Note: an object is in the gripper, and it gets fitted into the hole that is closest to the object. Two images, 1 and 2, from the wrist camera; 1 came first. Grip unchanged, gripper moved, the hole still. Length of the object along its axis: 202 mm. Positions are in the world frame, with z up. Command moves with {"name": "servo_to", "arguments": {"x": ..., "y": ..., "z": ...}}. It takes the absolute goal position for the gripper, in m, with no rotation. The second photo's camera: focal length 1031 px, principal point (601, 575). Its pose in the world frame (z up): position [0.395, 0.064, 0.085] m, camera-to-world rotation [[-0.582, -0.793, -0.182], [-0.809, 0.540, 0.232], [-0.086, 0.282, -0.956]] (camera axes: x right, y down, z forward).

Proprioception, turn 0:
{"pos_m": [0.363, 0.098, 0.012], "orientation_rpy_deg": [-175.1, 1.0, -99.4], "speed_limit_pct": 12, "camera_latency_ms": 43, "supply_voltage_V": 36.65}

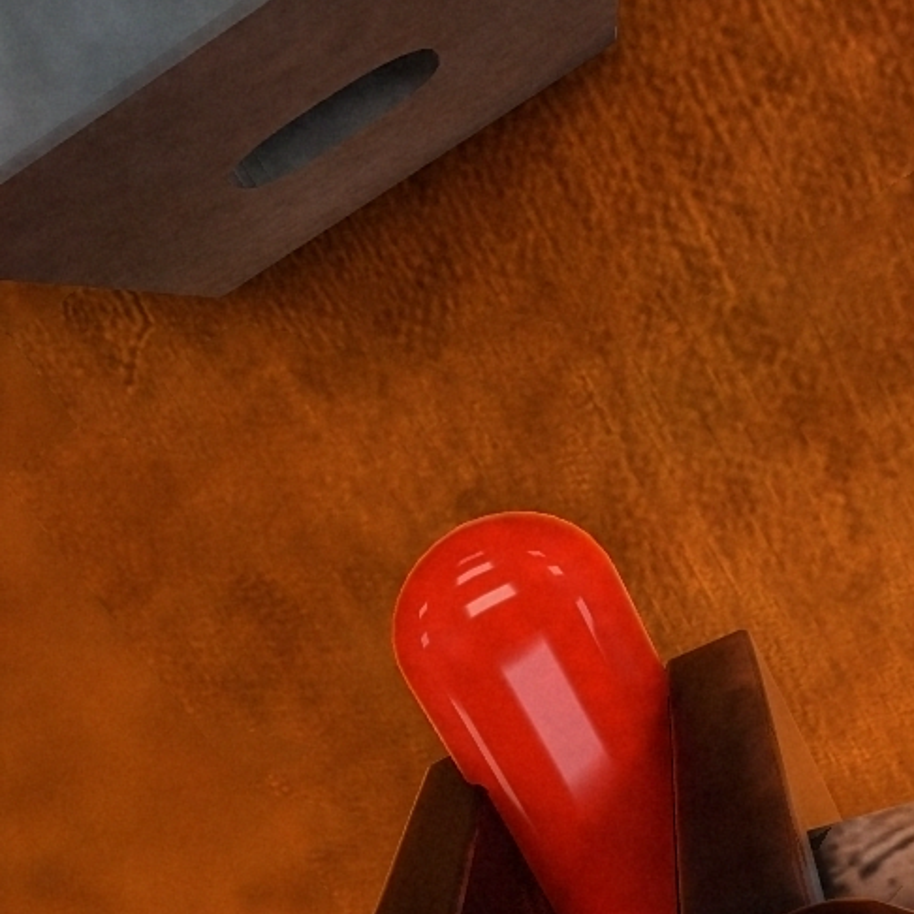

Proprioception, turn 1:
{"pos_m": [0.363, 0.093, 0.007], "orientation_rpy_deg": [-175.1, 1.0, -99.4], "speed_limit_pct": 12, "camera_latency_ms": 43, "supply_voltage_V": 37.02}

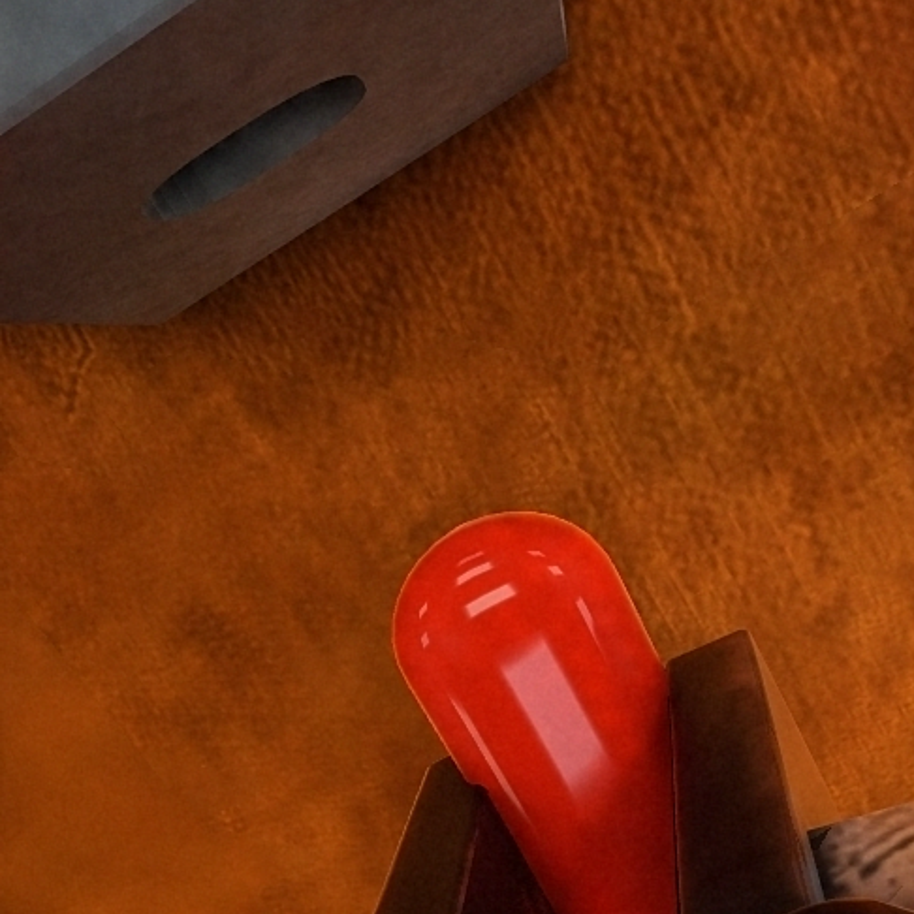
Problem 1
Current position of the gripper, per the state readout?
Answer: [0.363, 0.093, 0.007]

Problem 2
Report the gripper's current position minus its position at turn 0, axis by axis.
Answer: [0.000, -0.005, -0.005]

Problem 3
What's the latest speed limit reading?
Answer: 12%
